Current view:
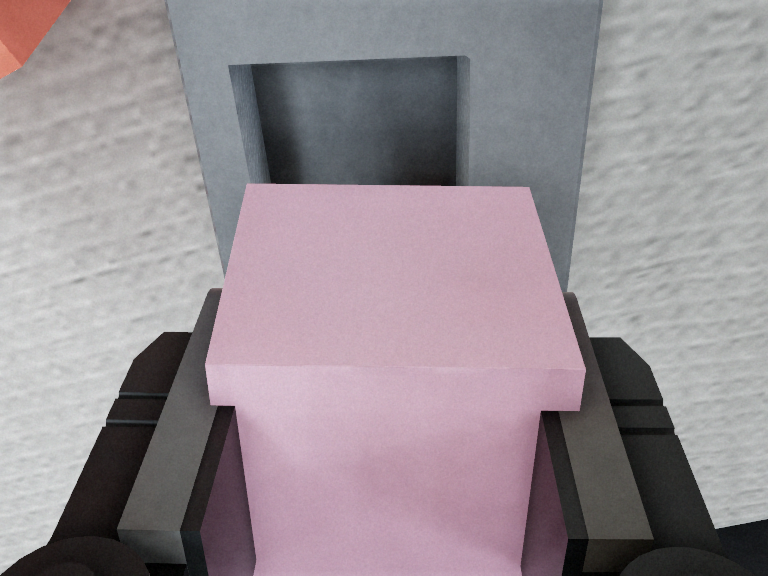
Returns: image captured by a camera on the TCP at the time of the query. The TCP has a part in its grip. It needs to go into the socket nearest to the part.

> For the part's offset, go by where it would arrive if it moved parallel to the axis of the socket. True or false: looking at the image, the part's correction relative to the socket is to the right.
False

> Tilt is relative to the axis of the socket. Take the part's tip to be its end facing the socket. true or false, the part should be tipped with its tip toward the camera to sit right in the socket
true

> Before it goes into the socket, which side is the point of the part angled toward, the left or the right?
It's angled toward the right.

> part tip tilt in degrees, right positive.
3

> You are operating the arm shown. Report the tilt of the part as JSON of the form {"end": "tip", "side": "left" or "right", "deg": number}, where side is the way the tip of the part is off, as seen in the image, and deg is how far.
{"end": "tip", "side": "right", "deg": 3}

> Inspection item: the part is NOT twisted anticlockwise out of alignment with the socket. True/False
True

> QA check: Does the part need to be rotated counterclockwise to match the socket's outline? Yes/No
Yes
